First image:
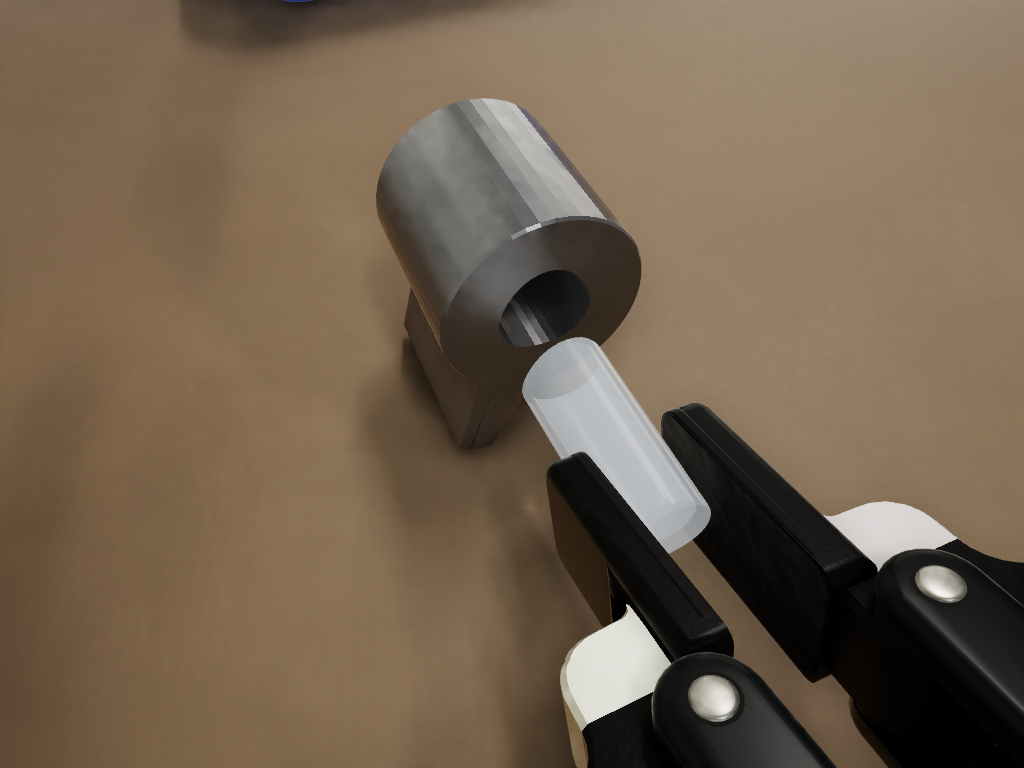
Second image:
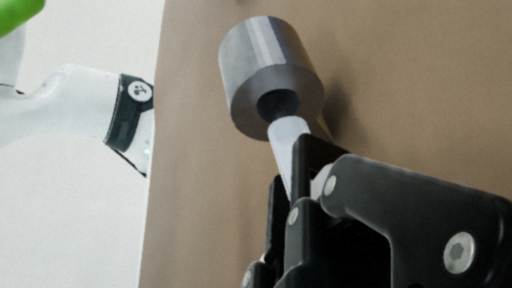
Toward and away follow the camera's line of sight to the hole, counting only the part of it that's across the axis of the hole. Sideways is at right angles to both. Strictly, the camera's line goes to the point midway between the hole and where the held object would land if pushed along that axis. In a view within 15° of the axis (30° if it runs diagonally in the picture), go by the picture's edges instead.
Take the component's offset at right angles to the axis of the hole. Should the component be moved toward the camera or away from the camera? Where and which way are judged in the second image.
toward the camera
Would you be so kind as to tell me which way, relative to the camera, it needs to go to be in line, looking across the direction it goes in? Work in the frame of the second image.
Toward the camera
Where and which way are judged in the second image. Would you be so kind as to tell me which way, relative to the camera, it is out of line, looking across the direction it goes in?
Away from the camera
